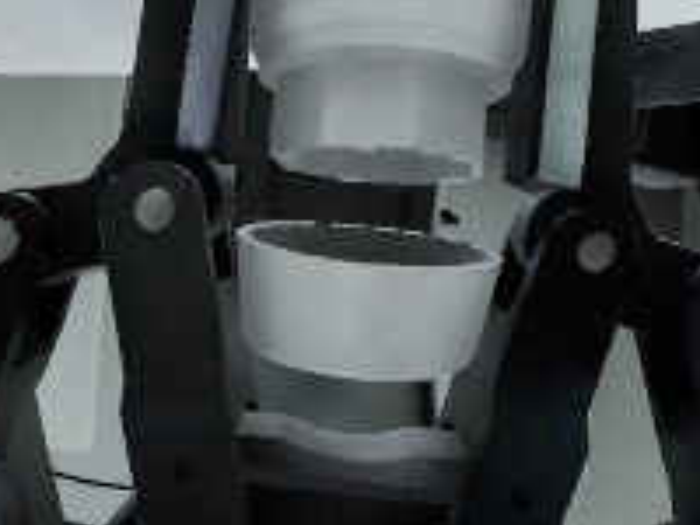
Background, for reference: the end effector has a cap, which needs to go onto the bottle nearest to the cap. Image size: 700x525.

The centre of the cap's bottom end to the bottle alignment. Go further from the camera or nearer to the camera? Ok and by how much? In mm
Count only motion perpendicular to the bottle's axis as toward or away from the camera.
Hard to tell from this view: somewhere between 3.0 mm nearer and 9.0 mm further. A closer look or another angle would help.
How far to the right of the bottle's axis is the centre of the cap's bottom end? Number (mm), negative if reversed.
-0.6
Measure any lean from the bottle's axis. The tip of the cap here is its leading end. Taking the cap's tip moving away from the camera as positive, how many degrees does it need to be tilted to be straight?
13.4°
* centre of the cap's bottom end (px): (368, 243)
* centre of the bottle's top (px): (378, 166)
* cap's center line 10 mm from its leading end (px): (360, 322)
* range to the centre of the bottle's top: 11.8 cm
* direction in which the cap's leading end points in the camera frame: [0.10, -1.00, 0.00]
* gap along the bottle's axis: 10.0 mm
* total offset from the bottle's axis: 1.7 mm
